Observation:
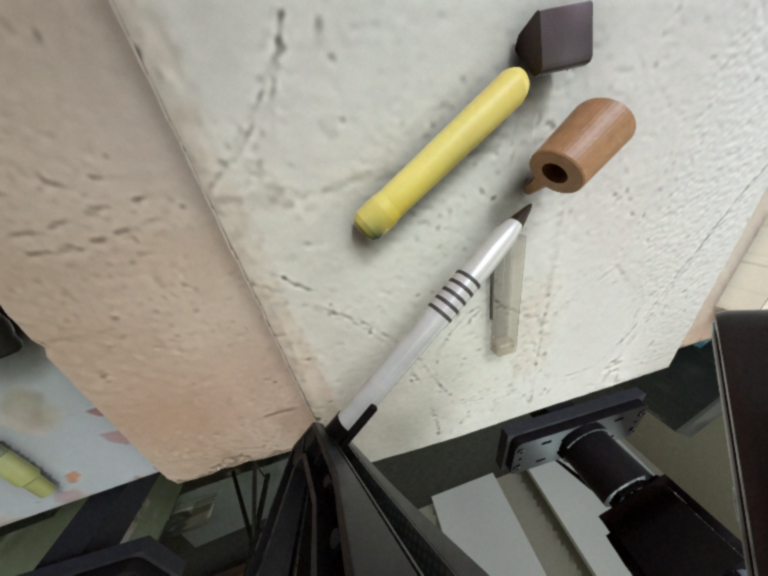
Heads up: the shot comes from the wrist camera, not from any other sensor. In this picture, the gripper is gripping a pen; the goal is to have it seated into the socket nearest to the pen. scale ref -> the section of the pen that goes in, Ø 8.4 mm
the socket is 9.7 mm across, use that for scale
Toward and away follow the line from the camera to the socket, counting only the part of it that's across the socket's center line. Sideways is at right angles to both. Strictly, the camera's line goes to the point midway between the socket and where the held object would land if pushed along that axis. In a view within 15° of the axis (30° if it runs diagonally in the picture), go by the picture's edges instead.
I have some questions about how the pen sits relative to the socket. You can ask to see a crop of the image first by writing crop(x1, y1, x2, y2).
crop(430, 130, 580, 280)
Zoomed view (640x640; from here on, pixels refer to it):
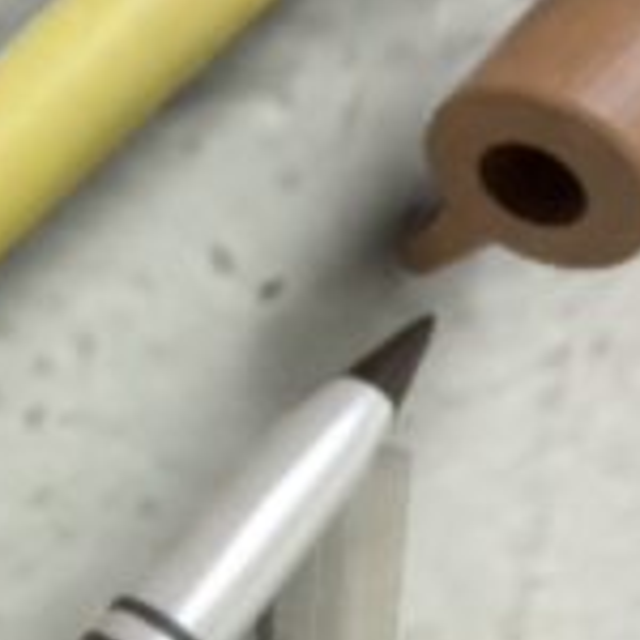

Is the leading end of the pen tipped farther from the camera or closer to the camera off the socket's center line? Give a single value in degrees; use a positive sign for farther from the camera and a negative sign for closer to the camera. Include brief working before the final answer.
If it were straight, the pen would be seen about 67° from end-on
It's seen about 56° from end-on
Its rear end leans 67 - 56 = 11° closer to the camera, so its leading end points farther from the camera
=> 11

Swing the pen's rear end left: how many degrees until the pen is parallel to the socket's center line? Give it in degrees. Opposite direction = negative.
3

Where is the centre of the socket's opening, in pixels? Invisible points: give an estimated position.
[530, 186]

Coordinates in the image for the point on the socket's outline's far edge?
[507, 211]

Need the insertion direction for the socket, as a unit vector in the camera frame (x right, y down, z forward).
[0.65, -0.74, -0.20]

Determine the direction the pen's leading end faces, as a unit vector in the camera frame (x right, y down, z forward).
[0.65, -0.76, 0.00]

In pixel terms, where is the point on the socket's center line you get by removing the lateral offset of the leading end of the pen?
[418, 304]

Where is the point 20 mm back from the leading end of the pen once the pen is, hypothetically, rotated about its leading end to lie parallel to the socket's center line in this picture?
[263, 492]

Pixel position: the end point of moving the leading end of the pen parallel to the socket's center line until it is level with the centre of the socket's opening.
[545, 198]

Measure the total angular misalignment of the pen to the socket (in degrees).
11
